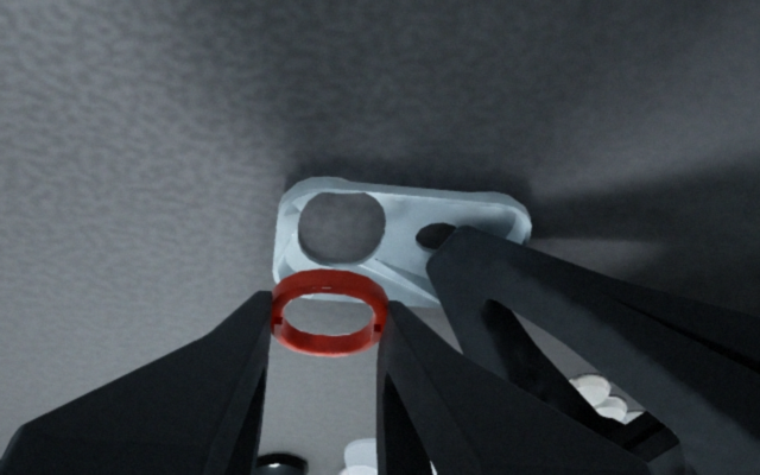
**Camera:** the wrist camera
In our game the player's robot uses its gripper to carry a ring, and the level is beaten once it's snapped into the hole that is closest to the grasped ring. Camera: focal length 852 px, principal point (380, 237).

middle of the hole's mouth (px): (399, 252)
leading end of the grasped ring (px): (328, 306)
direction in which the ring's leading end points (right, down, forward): [0.02, -0.84, 0.54]
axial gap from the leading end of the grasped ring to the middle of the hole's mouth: 22.7 mm
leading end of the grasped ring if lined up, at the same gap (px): (403, 340)
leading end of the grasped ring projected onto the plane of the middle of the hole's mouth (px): (330, 216)

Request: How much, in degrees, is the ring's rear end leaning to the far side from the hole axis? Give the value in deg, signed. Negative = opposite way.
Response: 9

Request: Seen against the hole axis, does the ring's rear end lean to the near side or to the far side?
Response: far side

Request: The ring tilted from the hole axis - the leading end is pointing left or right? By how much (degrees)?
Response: 2 deg right

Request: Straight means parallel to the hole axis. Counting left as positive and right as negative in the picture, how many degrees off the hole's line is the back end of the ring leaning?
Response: 2°

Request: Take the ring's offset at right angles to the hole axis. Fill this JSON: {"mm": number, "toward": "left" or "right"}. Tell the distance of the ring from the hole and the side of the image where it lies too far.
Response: {"mm": 14.2, "toward": "left"}

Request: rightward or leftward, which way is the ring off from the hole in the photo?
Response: leftward

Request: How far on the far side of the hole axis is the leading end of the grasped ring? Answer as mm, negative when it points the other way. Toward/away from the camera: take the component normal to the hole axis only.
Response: -11.6

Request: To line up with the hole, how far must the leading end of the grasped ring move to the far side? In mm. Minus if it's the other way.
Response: 11.6
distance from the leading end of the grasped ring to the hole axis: 18.3 mm
